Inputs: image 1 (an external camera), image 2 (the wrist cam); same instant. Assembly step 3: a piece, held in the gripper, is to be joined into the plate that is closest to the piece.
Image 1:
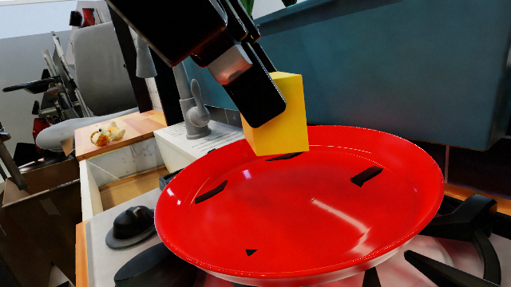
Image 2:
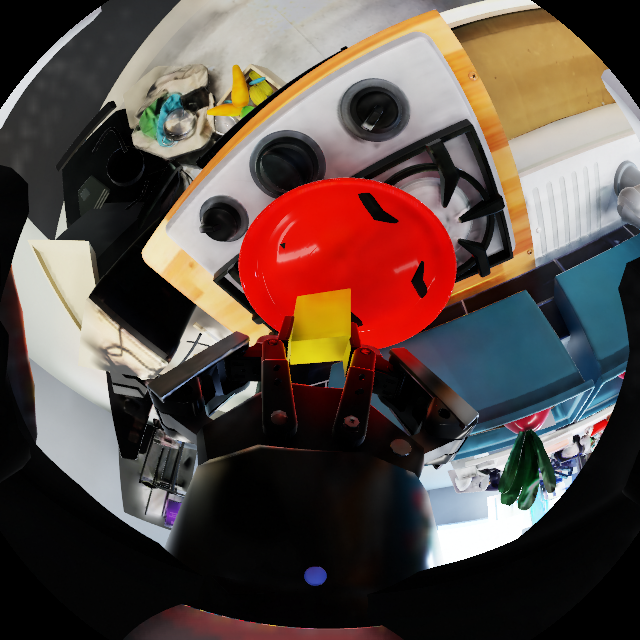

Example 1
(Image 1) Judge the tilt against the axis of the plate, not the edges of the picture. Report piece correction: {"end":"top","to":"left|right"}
{"end":"top","to":"left"}
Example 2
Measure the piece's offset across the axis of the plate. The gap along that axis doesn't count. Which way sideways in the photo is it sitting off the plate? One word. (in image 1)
left
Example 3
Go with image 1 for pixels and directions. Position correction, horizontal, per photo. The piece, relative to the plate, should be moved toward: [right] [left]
Right
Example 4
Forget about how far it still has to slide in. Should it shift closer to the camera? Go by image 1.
No
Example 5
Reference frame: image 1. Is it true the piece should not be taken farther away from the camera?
No
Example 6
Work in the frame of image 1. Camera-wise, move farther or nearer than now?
Farther
